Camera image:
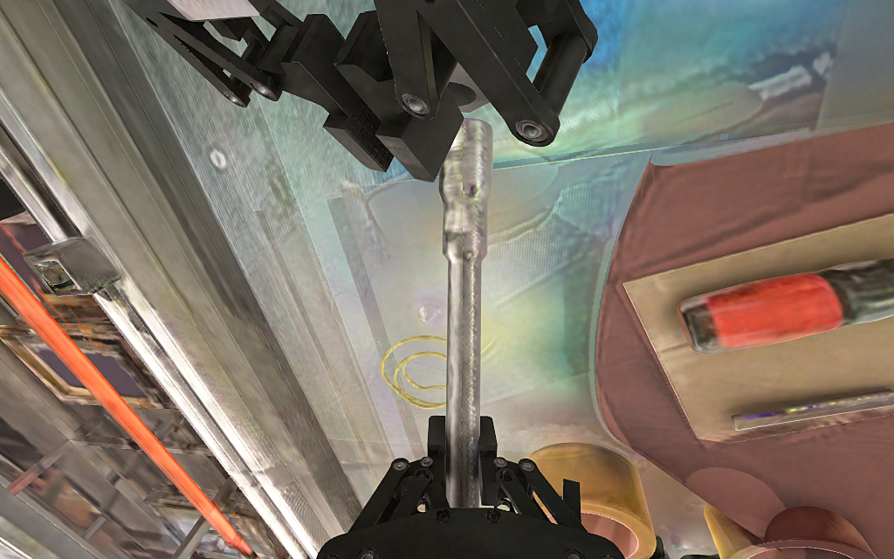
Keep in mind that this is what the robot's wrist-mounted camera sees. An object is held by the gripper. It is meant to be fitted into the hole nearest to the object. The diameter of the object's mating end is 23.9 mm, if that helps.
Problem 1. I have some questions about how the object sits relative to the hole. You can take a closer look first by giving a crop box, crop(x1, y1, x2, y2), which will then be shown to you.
crop(270, 40, 580, 350)
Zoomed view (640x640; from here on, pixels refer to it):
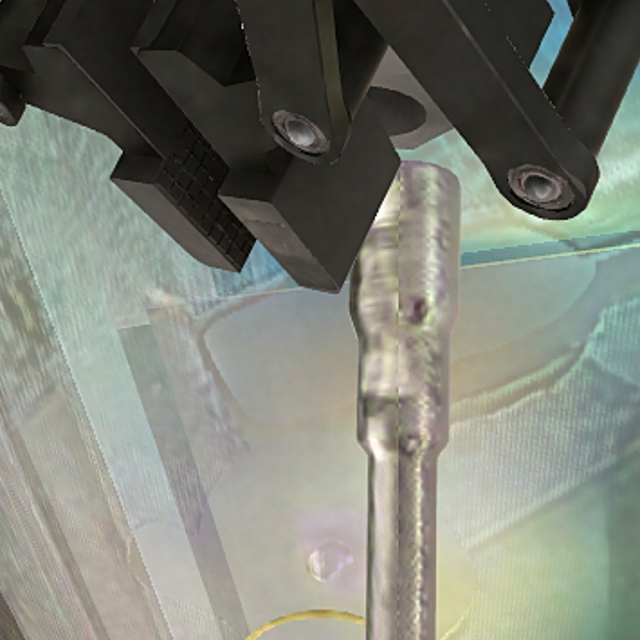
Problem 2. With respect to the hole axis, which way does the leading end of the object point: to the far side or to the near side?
Far side
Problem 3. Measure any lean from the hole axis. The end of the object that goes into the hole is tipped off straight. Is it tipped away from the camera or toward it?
away
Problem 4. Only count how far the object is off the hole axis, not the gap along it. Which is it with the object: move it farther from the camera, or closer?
Move it farther from the camera, 2.2 mm.
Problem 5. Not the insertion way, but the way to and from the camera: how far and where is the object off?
2.2 mm too close to the camera
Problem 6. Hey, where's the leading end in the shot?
(405, 185)
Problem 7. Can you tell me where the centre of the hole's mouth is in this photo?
(369, 113)
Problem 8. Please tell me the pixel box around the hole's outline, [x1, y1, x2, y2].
[312, 85, 427, 136]
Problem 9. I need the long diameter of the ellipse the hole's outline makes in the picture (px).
115
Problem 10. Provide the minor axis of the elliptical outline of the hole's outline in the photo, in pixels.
50
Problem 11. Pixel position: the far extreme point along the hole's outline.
(369, 136)
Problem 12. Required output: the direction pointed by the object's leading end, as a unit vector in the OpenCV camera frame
[0.01, -1.00, 0.06]
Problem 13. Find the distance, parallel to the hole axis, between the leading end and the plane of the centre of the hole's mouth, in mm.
15.6 mm
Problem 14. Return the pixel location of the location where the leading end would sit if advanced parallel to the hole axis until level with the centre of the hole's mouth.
(410, 111)
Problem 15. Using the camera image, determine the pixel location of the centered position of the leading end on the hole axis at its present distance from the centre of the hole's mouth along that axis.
(364, 185)
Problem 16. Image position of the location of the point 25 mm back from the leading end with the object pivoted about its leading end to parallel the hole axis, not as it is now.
(396, 301)
